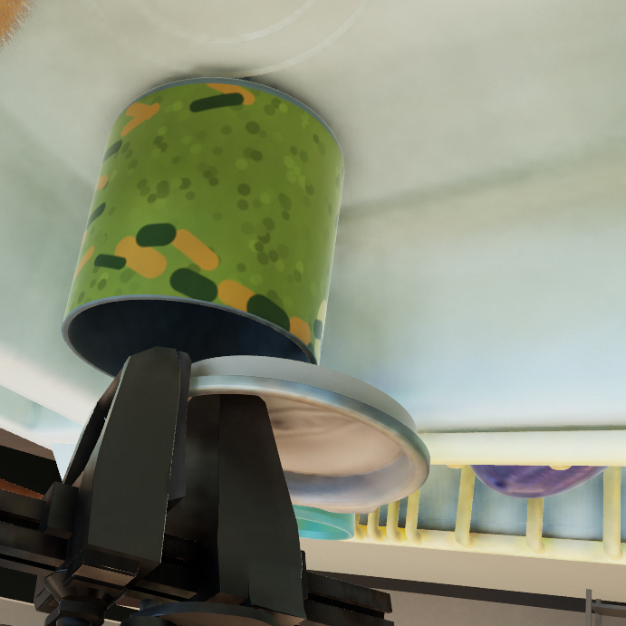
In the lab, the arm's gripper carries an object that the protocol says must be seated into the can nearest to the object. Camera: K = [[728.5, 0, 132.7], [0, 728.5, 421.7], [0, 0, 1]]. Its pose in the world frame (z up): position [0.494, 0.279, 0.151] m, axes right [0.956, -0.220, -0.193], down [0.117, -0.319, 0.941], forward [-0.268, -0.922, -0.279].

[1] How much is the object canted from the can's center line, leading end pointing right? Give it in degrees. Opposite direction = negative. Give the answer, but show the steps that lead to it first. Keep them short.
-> Leading end at (285, 420)
10 mm back along its center line: (277, 459)
If it were straight, that would be at (279, 461)
The difference has a component of 2.7 px left
At about 4.43 px/mm, that's 2.7 / 4.43 = 0.6 mm
Its rear end leans asin(0.6 / 10) = 3° that way, so its leading end points right
Final answer: +3
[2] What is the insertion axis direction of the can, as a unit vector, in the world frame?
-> [0.00, 0.00, -1.00]
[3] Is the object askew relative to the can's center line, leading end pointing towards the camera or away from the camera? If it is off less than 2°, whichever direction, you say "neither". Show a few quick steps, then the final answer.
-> If it were straight, the object would be seen about 72° from end-on
It's seen about 66° from end-on
Its rear end leans 72 - 66 = 6° towards the camera, so its leading end points away from the camera
Final answer: away
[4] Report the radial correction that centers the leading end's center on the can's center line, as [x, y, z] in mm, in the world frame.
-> [-25.6, 1.5, 0.0]
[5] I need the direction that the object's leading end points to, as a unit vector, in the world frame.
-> [0.05, -0.11, -0.99]
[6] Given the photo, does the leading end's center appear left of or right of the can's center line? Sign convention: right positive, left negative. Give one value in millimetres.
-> +25.5
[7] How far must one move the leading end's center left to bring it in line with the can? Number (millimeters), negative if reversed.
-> +25.5
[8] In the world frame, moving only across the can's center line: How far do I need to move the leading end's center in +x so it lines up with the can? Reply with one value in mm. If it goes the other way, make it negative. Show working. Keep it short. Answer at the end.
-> Move right ≈ -25.5 mm, along [0.99, -0.15, 0.00]
Move away from the camera ≈ 2.3 mm, along [-0.15, -0.99, 0.00]
x: -25.5 × 0.99 + 2.3 × -0.15 = -25.6 mm
Final answer: -25.6
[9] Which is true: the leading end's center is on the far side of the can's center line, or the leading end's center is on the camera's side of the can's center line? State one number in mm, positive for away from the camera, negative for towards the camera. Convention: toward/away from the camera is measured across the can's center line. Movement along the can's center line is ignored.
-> -2.3
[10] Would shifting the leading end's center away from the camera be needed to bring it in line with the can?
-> yes
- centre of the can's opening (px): (186, 358)
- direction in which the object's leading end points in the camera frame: [0.26, -0.89, 0.37]
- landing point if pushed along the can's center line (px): (292, 370)
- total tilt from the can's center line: 7°
